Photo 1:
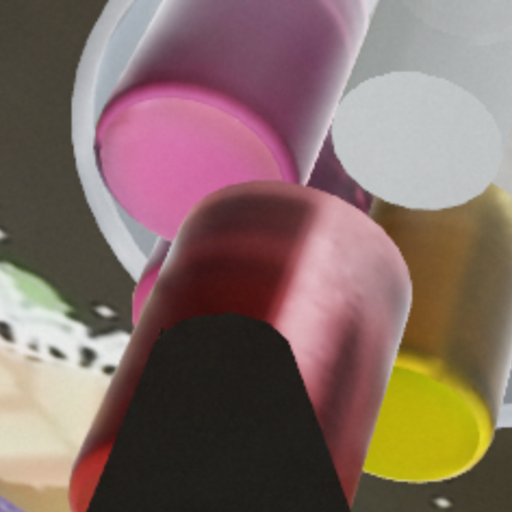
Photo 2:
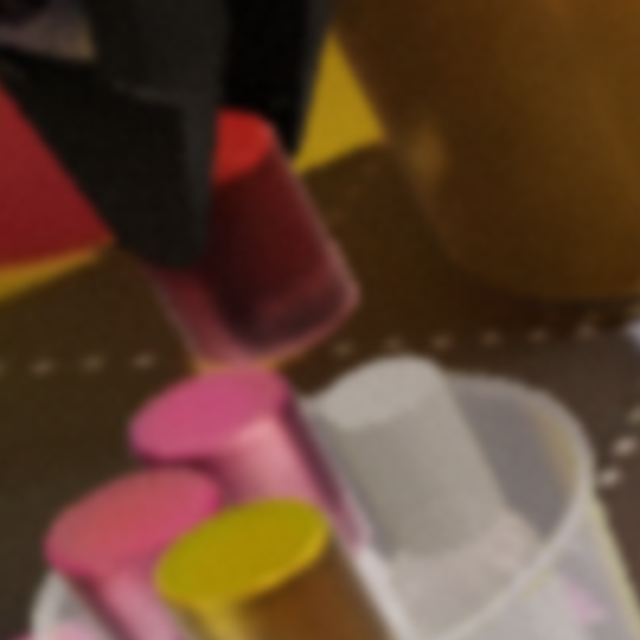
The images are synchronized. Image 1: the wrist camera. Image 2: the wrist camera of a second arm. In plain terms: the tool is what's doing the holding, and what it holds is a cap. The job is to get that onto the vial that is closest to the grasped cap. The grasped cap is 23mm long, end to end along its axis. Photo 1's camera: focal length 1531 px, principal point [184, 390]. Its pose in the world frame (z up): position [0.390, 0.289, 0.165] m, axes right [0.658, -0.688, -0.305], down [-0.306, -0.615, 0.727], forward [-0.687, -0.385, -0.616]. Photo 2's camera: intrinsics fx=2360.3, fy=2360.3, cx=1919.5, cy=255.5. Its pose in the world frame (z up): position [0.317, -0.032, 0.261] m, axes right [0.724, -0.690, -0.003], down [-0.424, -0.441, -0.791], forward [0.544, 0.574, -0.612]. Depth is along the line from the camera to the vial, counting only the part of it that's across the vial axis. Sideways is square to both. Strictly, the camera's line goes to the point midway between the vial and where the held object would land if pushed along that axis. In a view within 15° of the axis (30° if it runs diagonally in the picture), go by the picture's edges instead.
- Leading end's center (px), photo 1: [292, 274]
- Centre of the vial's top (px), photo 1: [415, 143]
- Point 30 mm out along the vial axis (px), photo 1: [310, 455]
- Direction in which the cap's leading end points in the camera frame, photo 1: [0.30, -0.73, 0.62]
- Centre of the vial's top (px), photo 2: [380, 391]
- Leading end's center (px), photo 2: [274, 317]
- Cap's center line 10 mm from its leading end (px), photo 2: [236, 248]
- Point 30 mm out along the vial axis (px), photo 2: [271, 185]
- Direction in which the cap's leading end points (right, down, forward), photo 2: [0.00, 0.79, 0.61]
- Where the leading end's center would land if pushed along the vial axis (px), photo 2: [322, 404]
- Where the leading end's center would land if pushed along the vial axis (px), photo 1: [338, 155]
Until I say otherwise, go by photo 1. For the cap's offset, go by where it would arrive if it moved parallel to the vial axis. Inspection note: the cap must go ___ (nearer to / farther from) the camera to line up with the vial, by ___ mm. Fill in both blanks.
Nearer to, 3 mm
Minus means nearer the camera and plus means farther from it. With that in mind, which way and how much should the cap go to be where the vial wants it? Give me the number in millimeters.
-3 mm
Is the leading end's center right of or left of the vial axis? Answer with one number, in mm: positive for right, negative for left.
-5
